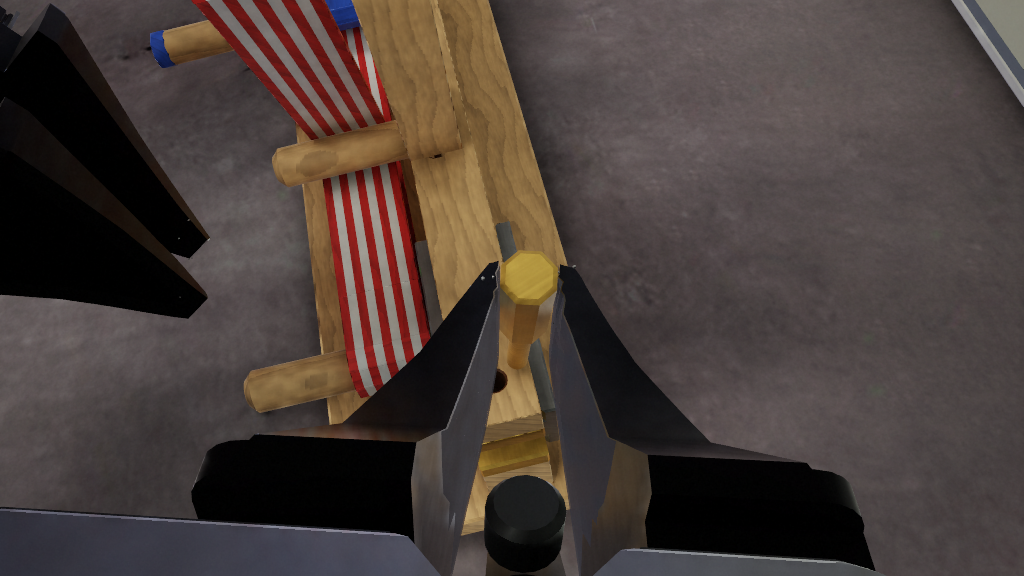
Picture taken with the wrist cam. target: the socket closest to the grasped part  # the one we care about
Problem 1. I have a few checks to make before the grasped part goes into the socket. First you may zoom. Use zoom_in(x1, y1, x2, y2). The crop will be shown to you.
zoom_in(440, 270, 590, 420)
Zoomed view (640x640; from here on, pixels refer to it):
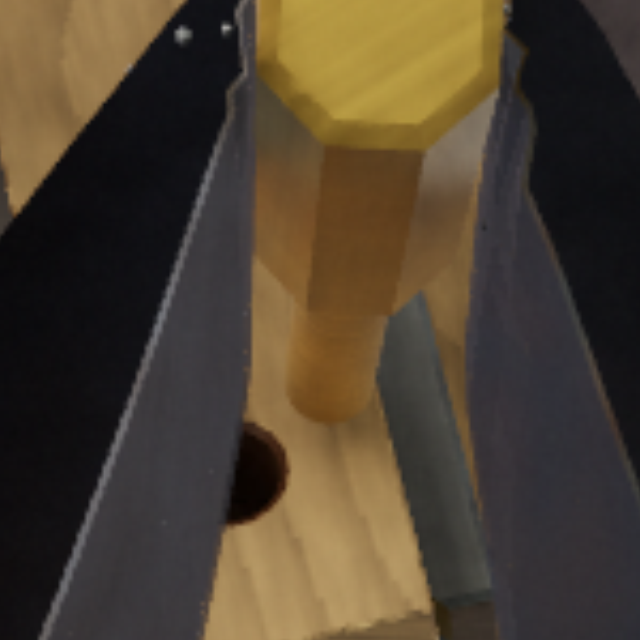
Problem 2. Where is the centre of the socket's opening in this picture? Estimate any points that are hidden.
[230, 471]
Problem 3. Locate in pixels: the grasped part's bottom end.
[328, 385]
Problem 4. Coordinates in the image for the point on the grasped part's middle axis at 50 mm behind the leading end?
[358, 178]
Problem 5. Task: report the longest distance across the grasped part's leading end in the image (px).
90 px
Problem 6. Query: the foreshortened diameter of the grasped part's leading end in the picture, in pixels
87 px
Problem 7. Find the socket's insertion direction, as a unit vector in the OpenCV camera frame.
[0.09, 0.50, 0.86]
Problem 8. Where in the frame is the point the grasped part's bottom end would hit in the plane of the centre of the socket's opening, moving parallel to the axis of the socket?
[330, 397]
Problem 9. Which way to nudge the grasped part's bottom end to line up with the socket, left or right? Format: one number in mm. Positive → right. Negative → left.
-7.7
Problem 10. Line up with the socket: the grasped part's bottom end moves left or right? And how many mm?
Left, 7.7 mm
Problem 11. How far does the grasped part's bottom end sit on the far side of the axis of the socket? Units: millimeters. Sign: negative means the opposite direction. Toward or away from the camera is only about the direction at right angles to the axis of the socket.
3.6
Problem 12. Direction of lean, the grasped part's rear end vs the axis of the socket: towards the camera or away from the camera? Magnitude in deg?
Towards, 14°
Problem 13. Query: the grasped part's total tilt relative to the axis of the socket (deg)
14°
